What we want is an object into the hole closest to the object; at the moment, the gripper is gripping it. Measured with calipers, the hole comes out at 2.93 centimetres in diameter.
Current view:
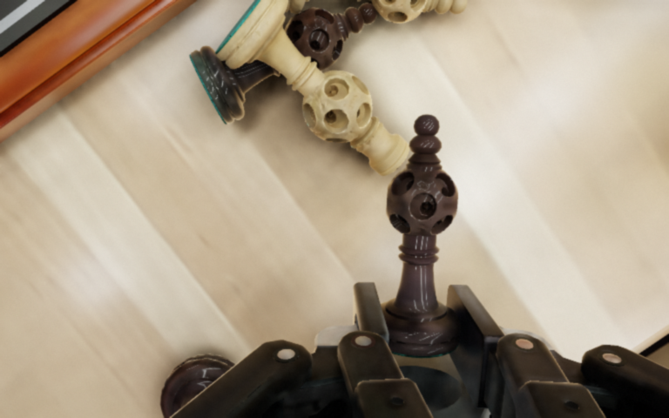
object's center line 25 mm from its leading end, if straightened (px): x=412, y=260
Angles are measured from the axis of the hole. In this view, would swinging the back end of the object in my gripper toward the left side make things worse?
No
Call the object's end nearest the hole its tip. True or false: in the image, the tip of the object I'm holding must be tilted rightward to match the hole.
True
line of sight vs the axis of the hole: 63 degrees
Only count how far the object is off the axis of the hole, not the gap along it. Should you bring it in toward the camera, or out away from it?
In toward the camera
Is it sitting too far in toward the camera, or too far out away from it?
Too far out away from it
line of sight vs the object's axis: 66 degrees
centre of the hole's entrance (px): x=412, y=387
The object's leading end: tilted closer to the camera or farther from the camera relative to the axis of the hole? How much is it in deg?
1 degree farther
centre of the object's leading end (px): x=414, y=338
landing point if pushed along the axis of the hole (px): x=414, y=378
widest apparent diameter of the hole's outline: 97 px
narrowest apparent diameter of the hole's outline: 47 px
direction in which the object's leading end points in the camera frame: [-0.01, 0.99, 0.17]
